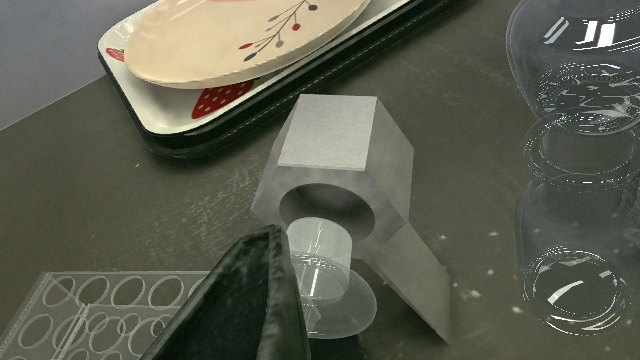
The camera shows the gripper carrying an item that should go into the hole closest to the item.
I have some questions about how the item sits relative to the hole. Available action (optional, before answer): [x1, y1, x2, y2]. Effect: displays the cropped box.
[250, 160, 440, 350]
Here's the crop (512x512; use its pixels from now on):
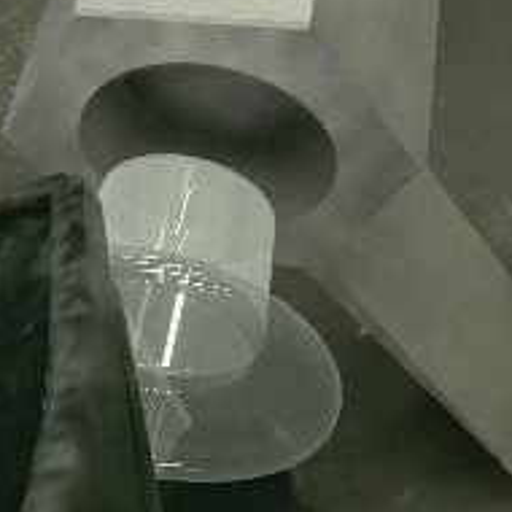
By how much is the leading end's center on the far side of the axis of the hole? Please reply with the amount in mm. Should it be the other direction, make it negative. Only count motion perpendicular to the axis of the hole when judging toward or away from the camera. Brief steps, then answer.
Leading end at (186, 212), hole at (206, 152)
Gap along the axis ≈ 1.0 mm
Pushed straight in, it lands at (188, 205)
Its miss has a component of 55.6 px further from the camera
Scale that way ≈ 5.54 px/mm
Offset = 55.6 / 5.54 = 10.0 mm
Answer: 10.0
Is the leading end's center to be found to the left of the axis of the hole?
yes
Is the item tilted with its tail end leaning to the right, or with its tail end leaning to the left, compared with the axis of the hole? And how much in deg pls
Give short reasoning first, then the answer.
Leading end at (186, 212)
20 mm back along its center line: (148, 369)
If it were straight, that would be at (150, 371)
The difference has a component of 3.0 px to the left
At about 9.91 px/mm, that's 3.0 / 9.91 = 0.3 mm
Its tail end leans asin(0.3 / 20) = 1° that way, so its leading end points to the right
Answer: left, 1 degree
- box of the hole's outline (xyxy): [78, 62, 337, 230]
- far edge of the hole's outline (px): (189, 225)
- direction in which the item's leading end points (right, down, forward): [0.19, -0.71, 0.68]
